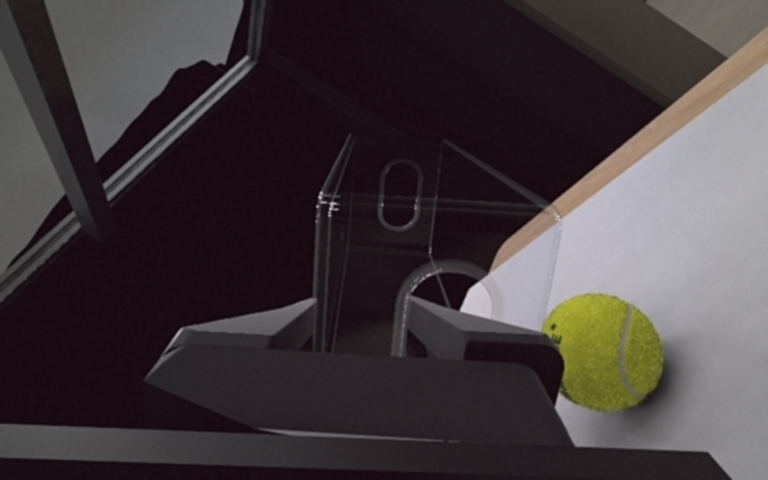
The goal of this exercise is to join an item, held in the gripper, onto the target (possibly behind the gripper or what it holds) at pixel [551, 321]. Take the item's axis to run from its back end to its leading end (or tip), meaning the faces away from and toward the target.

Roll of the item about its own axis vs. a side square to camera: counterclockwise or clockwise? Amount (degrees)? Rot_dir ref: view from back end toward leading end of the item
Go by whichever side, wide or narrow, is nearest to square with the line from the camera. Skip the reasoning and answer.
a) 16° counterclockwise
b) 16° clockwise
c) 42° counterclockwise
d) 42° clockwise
b
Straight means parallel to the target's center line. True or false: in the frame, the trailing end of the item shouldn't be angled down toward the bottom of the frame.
True
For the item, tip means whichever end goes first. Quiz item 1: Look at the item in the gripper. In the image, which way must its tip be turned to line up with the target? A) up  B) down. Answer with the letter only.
B
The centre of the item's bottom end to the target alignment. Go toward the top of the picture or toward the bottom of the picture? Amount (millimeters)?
11.4 mm down
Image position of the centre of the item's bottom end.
[465, 243]
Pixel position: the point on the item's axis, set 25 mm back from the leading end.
[421, 239]
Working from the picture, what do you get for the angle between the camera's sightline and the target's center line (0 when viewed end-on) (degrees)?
67
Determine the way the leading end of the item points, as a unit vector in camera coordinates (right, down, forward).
[1.00, 0.07, 0.05]
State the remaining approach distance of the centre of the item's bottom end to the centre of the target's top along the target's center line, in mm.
67.0 mm
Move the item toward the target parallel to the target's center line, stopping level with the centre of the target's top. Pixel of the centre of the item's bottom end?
[562, 304]
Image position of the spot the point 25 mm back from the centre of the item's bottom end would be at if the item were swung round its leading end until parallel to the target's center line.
[428, 219]
